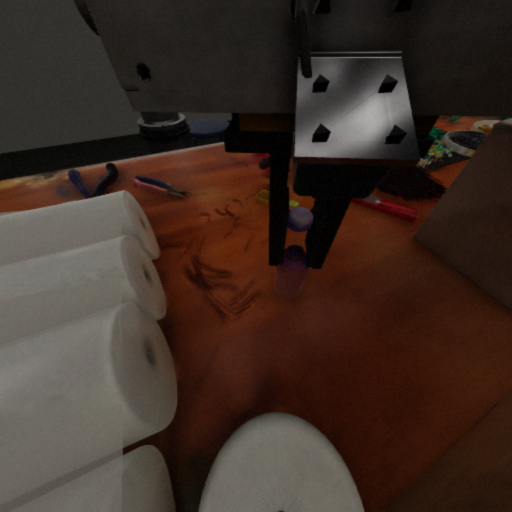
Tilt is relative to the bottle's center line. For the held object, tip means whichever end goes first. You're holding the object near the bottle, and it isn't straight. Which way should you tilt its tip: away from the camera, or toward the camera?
toward
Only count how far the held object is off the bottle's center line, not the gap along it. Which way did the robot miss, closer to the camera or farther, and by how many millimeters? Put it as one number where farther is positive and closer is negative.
+10.5 mm
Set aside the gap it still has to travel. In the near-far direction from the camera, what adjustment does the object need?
Move it nearer the camera.
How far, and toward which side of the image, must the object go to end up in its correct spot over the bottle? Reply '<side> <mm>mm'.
right 2.0mm
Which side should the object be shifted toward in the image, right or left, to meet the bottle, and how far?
Right, 2.0 mm
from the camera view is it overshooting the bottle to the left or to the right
to the left
